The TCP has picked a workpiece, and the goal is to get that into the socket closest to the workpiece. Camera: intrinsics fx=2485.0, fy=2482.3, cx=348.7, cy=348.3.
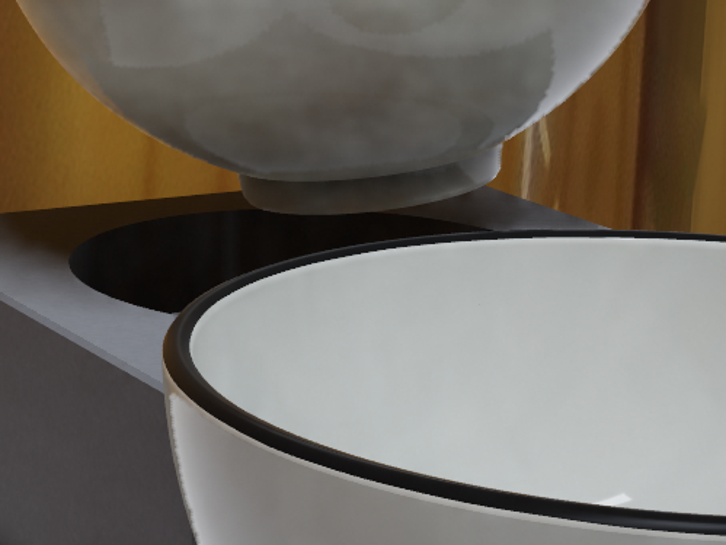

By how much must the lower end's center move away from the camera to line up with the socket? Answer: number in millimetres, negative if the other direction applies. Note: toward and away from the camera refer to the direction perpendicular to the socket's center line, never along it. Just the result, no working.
-6.9
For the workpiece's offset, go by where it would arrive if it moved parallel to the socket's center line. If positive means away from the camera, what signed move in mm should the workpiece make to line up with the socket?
-6.9 mm
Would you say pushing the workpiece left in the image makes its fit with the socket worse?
No
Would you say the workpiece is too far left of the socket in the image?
No
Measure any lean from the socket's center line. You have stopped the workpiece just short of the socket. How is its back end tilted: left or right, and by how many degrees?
Left, 8°
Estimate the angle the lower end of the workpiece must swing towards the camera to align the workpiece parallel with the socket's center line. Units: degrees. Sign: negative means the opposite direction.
0
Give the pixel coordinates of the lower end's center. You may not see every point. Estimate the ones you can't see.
(372, 184)
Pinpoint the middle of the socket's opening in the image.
(321, 263)
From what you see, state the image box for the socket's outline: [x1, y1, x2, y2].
[69, 208, 572, 330]
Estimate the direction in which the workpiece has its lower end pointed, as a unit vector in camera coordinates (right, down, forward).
[0.11, 0.96, 0.27]
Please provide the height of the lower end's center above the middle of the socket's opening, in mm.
11.5 mm
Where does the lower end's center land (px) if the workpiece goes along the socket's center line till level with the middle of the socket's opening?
(369, 255)
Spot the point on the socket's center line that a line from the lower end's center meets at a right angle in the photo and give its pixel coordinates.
(324, 192)
